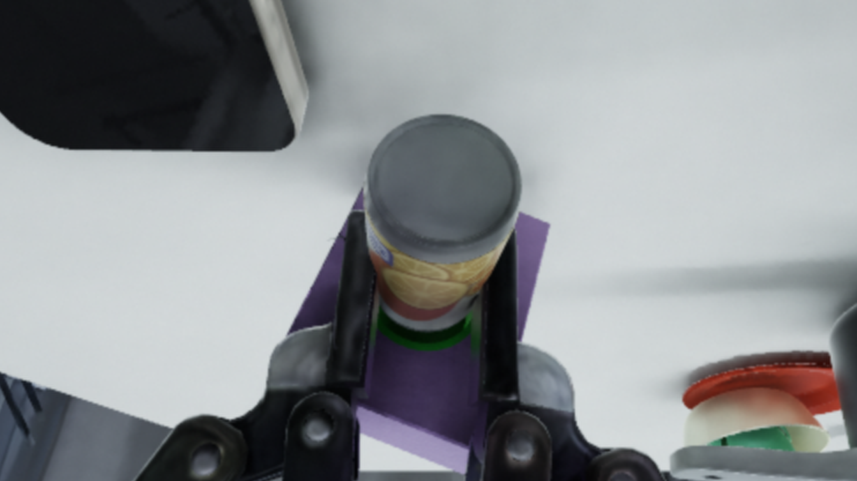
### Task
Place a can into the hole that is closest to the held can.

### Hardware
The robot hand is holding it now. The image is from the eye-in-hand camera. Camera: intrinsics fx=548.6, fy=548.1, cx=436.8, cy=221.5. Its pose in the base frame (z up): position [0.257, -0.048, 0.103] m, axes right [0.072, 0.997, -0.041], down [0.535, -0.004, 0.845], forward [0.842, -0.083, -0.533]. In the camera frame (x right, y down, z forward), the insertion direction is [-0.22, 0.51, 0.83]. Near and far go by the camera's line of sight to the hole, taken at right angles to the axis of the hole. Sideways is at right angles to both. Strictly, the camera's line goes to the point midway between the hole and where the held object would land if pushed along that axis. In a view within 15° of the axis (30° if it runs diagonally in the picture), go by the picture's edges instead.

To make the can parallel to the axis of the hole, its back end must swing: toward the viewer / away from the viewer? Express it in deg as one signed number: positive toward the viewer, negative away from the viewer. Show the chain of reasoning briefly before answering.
If it were straight, the can would be seen about 28° from end-on
It's seen about 20° from end-on
Its back end leans 28 - 20 = 8° toward the viewer, so its leading end points away from the viewer
Final answer: -8
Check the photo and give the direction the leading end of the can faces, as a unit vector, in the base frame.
[0.98, -0.16, -0.11]
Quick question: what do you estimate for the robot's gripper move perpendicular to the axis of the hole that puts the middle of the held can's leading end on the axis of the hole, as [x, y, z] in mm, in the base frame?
[0.2, 0.7, -0.1]
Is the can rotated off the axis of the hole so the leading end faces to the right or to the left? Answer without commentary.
right
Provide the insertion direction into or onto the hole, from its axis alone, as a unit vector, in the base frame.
[0.96, -0.29, 0.00]
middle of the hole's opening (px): (424, 290)
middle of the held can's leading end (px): (426, 279)
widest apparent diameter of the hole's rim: 109 px
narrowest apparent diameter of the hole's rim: 98 px
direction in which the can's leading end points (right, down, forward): [-0.08, 0.44, 0.90]
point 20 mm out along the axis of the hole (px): (441, 254)
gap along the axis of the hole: 6.4 mm
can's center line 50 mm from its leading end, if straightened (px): (484, 158)
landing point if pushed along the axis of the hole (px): (421, 290)
